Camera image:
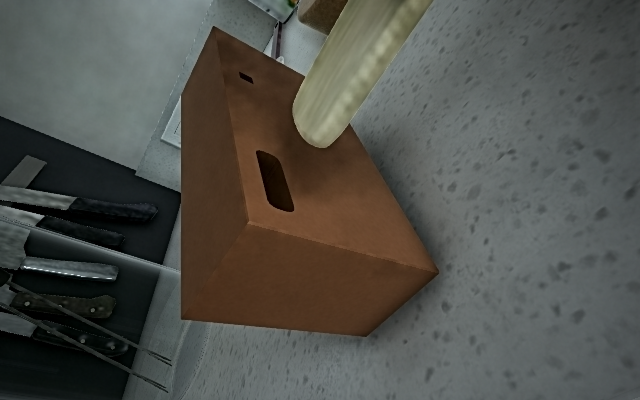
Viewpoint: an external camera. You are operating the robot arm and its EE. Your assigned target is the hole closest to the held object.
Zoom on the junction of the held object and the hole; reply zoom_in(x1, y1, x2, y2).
zoom_in(190, 0, 480, 290)
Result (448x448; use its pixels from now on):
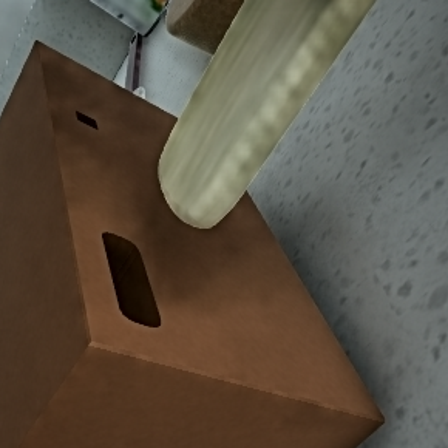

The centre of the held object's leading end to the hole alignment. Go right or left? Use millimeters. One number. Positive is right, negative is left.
0

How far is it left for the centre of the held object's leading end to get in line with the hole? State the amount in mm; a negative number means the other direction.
0

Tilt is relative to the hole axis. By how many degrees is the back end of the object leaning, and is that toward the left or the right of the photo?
2°, toward the left.

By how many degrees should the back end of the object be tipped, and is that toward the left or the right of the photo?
2°, toward the right.

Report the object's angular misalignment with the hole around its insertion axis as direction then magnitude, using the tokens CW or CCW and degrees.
CCW 2

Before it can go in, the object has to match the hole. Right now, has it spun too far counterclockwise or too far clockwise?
counterclockwise

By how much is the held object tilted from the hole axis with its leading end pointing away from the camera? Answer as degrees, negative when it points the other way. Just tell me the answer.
-2

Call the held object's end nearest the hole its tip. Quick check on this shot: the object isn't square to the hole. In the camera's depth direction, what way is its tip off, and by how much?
Toward the camera, 2°

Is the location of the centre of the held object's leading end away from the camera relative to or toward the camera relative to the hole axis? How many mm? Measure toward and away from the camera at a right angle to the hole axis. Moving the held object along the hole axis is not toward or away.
1 mm toward
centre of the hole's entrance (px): (130, 276)
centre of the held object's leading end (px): (175, 207)
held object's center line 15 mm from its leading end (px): (225, 129)
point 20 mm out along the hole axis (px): (191, 188)
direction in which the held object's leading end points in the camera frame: [-0.53, 0.73, 0.42]
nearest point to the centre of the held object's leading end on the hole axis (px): (178, 207)
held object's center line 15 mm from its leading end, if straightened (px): (227, 131)
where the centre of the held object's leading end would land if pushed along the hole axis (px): (127, 277)
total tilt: 3 deg
